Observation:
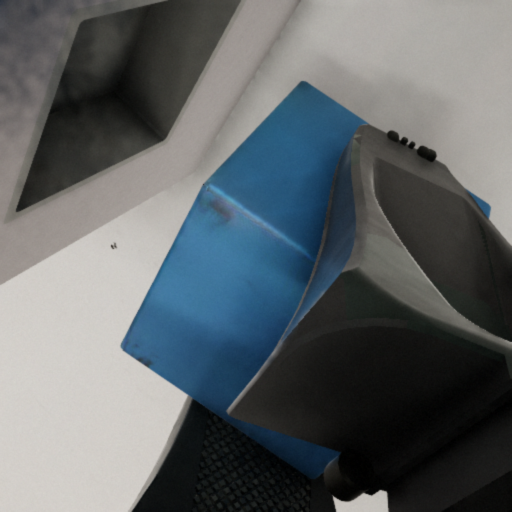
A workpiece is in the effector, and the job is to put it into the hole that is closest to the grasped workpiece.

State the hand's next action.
Tilt the workpiece's rear end 11 deg toward the bottom of the picture and 5 deg nearer to the camera, pivoting on its leading end. Shift the workpiece 5.8 mm toward the top of the picture. Then slide it straight in.

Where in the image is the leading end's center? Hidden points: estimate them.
(211, 210)

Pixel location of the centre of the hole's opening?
(134, 96)

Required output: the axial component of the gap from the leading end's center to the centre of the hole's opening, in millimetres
29.7 mm

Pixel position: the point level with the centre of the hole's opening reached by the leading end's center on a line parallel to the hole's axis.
(116, 115)

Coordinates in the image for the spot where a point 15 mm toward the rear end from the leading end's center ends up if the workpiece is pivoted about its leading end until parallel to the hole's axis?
(261, 260)

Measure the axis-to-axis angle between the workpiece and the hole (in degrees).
12 deg
